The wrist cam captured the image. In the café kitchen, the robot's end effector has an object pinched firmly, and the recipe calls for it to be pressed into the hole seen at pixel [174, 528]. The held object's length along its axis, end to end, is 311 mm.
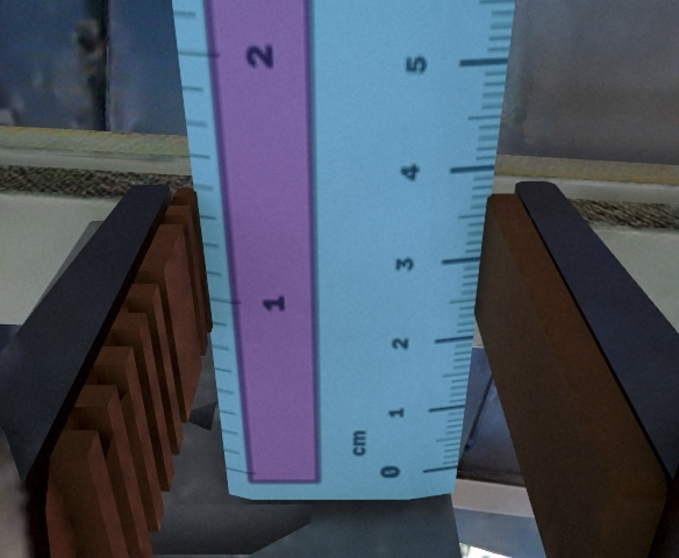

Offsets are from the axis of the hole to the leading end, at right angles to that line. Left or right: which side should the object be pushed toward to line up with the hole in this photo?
left
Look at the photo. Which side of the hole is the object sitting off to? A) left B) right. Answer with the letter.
B
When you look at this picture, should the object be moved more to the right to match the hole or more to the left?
left
